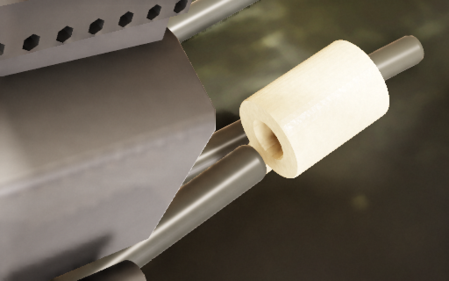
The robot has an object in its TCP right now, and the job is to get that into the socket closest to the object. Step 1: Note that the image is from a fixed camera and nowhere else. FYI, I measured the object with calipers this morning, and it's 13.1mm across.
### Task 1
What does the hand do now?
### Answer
Move the object 3 mm up in the image and 2 mm farther from the camera. Then push it straight in.
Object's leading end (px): (255, 159)
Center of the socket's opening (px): (268, 140)
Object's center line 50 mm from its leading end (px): (133, 246)
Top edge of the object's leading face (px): (244, 143)
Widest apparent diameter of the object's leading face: 39 px
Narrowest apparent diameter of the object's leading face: 14 px
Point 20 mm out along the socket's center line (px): (221, 171)
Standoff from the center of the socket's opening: 8 mm
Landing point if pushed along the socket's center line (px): (274, 146)
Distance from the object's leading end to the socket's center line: 3 mm
